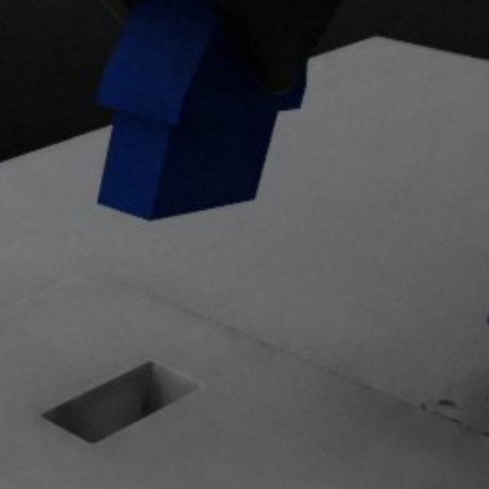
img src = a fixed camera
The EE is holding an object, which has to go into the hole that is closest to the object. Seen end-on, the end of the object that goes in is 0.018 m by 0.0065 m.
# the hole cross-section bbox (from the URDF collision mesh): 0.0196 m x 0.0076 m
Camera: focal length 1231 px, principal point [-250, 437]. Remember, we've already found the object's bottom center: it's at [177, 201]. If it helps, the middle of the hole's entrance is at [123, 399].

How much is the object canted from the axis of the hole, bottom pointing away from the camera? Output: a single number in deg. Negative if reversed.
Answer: -8
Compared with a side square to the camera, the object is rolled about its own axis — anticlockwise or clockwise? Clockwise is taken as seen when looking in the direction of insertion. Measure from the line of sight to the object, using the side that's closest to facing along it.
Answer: Clockwise
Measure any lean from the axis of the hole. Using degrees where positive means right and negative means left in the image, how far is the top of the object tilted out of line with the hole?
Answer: 3°
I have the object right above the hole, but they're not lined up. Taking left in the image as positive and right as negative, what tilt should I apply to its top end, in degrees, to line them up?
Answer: 3°
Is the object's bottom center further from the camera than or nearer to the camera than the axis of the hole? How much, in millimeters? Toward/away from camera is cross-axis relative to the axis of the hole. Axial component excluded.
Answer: 1 mm nearer
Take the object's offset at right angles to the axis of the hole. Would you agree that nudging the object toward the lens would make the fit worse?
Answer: Yes
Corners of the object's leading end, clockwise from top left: [96, 203], [202, 183], [255, 199], [150, 221]
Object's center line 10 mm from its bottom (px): [201, 101]
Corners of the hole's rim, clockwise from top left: [39, 414], [151, 359], [205, 385], [93, 443]
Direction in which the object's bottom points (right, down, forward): [-0.07, 0.89, 0.45]
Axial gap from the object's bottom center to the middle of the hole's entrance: 25 mm
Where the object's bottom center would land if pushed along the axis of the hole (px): [141, 406]
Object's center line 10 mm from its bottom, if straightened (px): [194, 104]
